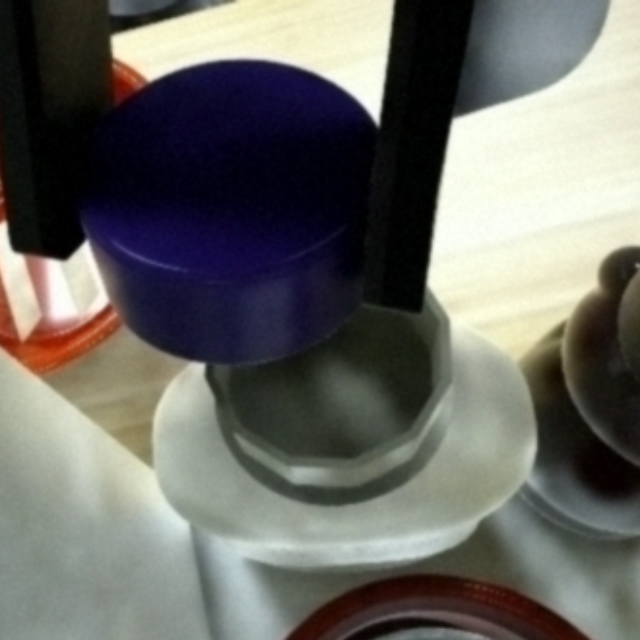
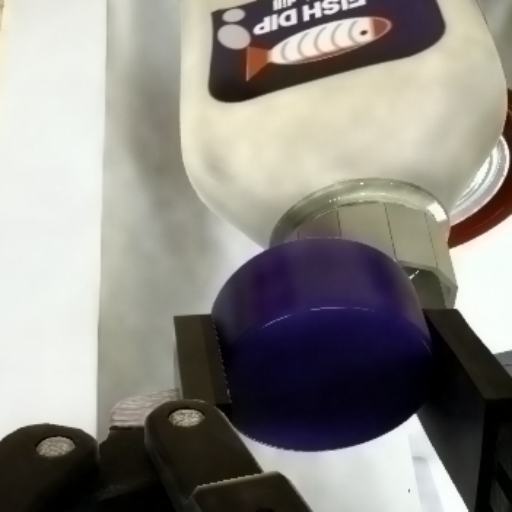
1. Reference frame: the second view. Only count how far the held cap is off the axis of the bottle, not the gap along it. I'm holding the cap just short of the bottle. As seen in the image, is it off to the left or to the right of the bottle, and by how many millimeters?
To the left, 12 mm
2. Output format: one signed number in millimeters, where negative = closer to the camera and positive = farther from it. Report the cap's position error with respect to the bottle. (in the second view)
-14
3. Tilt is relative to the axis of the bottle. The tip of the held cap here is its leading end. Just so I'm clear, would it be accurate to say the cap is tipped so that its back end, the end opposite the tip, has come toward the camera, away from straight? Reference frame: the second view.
Yes
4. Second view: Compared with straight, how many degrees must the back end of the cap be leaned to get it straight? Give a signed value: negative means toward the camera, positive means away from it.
+13°
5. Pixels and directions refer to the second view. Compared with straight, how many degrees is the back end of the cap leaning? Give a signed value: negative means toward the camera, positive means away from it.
-13°
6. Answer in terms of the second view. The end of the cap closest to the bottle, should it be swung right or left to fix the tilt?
It should be swung right.
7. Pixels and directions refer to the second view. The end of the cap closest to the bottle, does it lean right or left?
It leans left.
